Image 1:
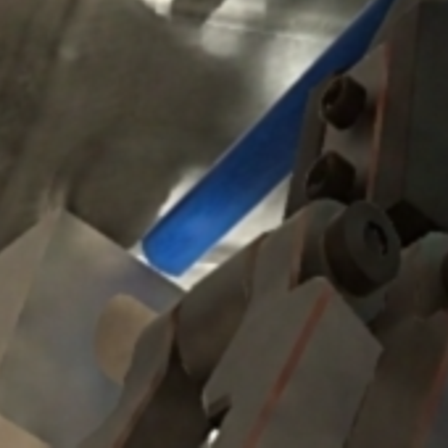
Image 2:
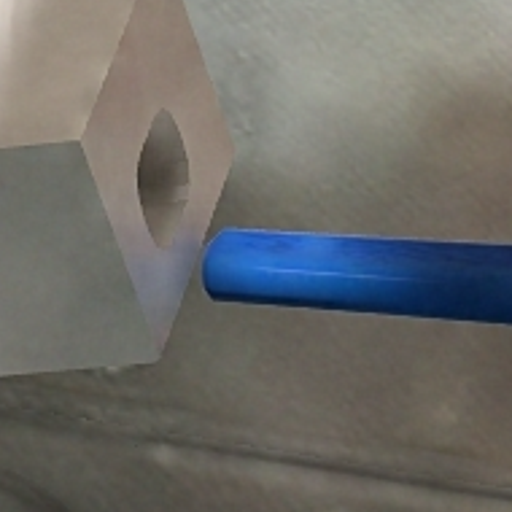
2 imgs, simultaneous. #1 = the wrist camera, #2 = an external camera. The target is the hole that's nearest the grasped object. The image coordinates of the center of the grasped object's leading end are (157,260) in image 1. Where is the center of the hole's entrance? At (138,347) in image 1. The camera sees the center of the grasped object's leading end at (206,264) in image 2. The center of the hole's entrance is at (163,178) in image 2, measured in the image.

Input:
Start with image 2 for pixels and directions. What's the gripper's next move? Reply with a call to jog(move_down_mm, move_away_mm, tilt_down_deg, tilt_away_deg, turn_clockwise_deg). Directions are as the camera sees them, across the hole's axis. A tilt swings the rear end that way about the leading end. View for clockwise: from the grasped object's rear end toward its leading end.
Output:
jog(-9.4, -8.5, -9, -7, 0)
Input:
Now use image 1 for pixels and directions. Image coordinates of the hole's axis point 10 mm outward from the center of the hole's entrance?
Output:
(178,320)
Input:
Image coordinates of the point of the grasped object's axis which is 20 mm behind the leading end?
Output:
(237,183)
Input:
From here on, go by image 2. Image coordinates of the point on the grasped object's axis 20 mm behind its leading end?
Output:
(391,275)
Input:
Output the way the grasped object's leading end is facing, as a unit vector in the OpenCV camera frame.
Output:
[-0.96, -0.05, 0.27]
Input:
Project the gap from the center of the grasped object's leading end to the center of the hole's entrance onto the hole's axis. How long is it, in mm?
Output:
0.6 mm
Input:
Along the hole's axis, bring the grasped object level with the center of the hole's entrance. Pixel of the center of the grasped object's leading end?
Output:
(200,264)
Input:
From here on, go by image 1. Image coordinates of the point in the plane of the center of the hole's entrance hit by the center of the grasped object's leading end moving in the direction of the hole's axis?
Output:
(155,261)
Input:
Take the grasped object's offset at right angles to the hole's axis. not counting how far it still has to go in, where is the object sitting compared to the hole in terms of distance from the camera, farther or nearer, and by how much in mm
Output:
farther, 9.2 mm
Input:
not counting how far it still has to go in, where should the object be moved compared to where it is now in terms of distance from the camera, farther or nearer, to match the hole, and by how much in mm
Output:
nearer, 9.2 mm
